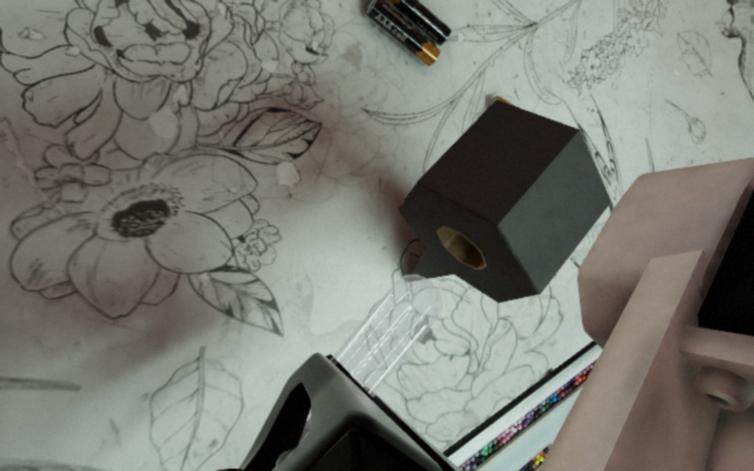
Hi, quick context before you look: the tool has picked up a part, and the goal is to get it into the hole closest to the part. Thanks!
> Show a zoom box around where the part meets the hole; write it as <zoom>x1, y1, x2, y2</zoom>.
<zoom>330, 160, 560, 390</zoom>
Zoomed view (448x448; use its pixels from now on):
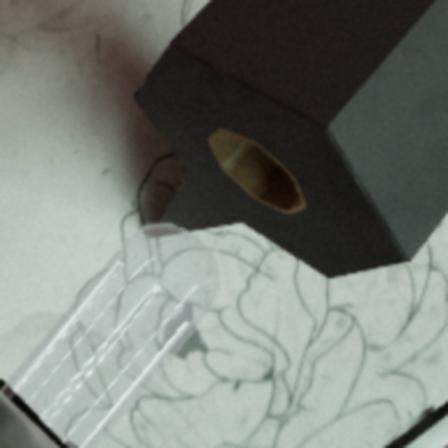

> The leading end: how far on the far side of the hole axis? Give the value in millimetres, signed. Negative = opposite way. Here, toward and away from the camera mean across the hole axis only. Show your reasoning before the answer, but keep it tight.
Leading end at (197, 238), hole at (255, 172)
Gap along the axis ≈ 18.5 mm
Pushed straight in, it lands at (264, 162)
Its miss has a component of 13.6 px toward the camera
Scale that way ≈ 2.16 px/mm
Offset = 13.6 / 2.16 = 6.3 mm
Final answer: -6.3

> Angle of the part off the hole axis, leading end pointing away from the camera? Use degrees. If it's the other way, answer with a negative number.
-12
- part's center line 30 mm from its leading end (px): (81, 376)
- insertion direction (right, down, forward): [0.67, -0.69, 0.28]
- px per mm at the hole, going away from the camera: 2.1
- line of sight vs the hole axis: 68 degrees
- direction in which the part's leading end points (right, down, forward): [0.65, -0.75, 0.08]
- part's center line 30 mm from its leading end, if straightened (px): (79, 374)
